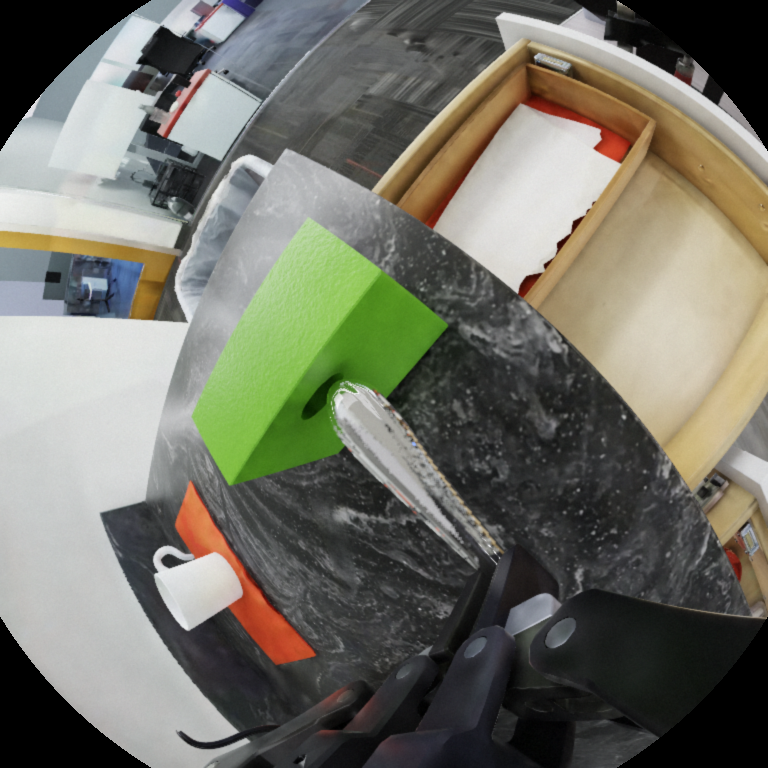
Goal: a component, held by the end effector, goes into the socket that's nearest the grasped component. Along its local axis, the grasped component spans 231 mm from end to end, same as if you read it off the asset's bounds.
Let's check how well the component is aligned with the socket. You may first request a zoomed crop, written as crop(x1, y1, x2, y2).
crop(220, 250, 490, 520)
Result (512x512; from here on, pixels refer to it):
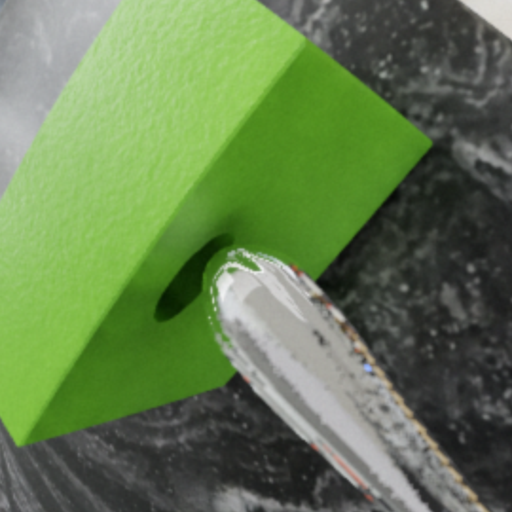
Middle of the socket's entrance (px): [193, 279]
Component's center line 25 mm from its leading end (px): [303, 357]
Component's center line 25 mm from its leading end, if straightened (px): [304, 357]
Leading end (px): [215, 257]
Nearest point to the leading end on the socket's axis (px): [201, 289]
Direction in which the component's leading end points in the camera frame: [-0.66, -0.68, 0.34]
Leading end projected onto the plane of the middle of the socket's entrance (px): [205, 247]
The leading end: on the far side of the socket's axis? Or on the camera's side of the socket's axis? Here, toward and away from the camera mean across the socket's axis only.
Camera's side
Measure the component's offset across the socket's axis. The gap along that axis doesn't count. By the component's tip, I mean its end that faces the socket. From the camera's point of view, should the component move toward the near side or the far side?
Toward the far side.
